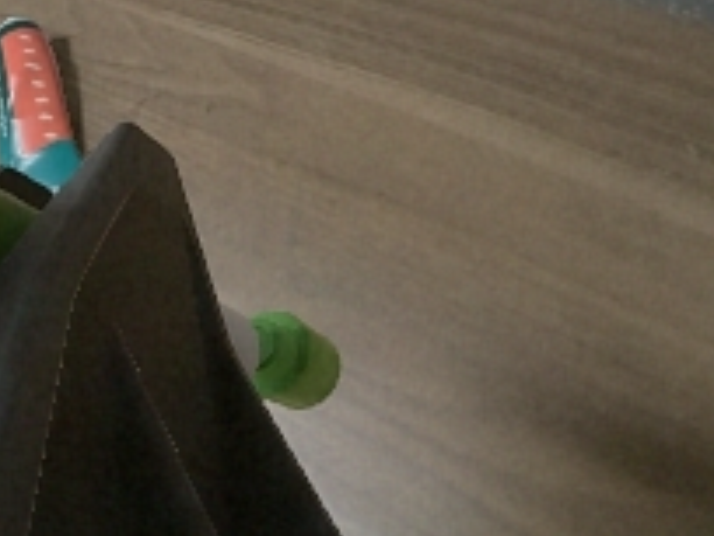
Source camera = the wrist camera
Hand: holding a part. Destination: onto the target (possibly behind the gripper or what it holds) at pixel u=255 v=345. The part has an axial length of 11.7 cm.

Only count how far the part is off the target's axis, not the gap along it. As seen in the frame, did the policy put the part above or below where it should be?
Below
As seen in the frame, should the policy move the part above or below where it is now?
Above
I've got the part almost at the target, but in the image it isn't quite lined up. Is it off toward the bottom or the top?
bottom
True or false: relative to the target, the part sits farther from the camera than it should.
True
